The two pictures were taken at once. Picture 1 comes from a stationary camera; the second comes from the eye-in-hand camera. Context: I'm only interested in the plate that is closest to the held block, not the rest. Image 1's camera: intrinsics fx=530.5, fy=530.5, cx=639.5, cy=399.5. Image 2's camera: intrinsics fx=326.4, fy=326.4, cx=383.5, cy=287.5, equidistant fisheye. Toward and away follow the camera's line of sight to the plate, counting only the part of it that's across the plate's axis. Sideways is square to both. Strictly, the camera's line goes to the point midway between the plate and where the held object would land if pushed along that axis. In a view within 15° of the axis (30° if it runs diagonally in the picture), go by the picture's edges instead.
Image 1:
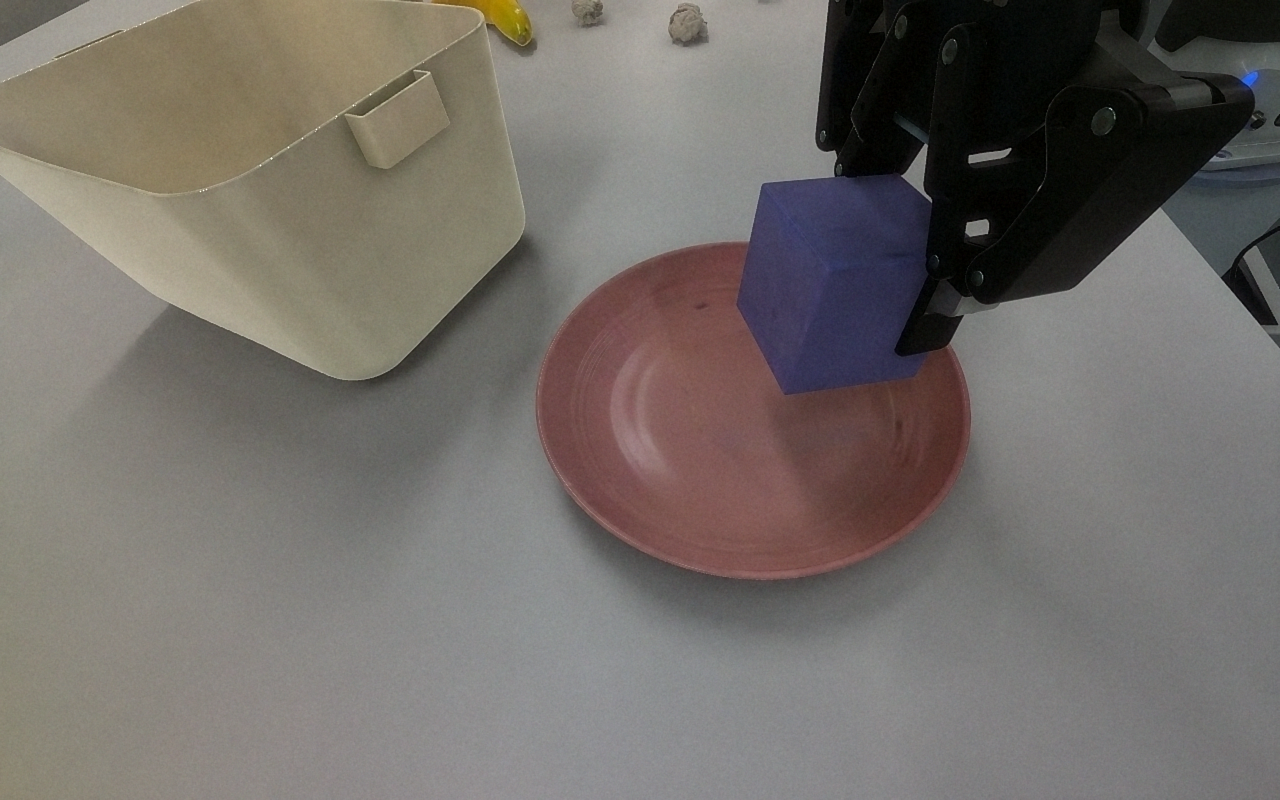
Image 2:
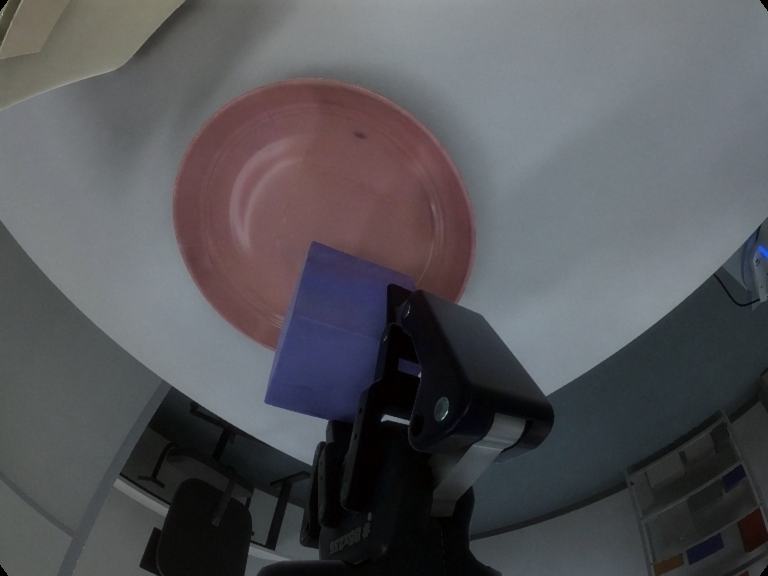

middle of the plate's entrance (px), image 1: (740, 370)
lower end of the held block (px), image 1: (819, 339)
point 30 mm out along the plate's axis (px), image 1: (744, 326)
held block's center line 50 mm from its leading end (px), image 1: (855, 238)
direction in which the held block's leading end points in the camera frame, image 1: [-0.02, 0.67, 0.74]
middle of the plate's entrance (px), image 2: (306, 251)
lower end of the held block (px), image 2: (344, 301)
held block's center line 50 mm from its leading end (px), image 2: (340, 366)
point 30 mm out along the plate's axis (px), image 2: (289, 277)
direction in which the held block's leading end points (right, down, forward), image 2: [-0.06, -0.56, 0.83]
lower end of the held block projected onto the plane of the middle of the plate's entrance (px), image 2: (350, 282)
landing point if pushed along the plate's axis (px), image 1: (812, 367)
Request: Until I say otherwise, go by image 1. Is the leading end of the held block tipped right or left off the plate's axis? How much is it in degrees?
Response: left, 5 deg
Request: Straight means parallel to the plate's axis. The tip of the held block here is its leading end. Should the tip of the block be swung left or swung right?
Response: It should be swung right.
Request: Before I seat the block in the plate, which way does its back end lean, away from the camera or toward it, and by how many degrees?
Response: Away from the camera, by 7 degrees.
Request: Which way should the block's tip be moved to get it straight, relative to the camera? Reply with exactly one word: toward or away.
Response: away
